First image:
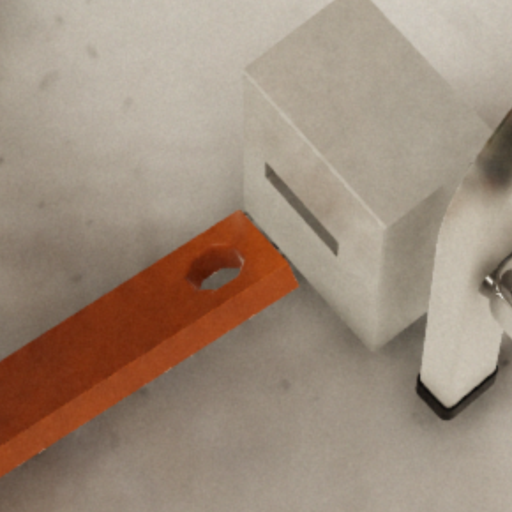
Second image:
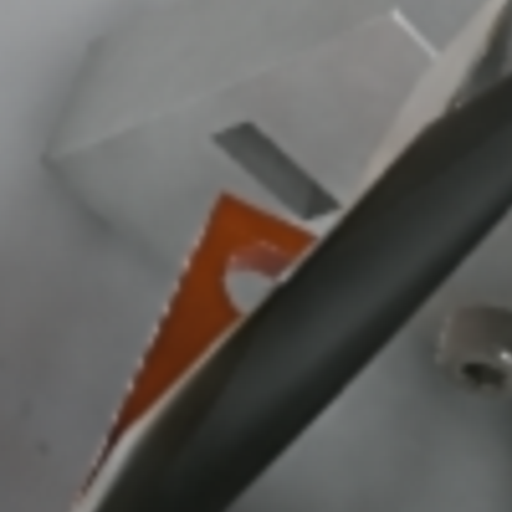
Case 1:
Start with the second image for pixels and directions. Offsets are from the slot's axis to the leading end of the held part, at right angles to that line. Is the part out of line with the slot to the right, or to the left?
right
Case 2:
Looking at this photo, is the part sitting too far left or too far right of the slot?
It's sitting too far right.
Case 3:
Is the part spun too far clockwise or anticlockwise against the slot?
anticlockwise
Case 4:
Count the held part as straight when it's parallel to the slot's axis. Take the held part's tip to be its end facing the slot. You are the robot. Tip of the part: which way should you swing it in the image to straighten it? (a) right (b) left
b
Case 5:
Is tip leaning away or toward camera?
away
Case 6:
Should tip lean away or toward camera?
toward
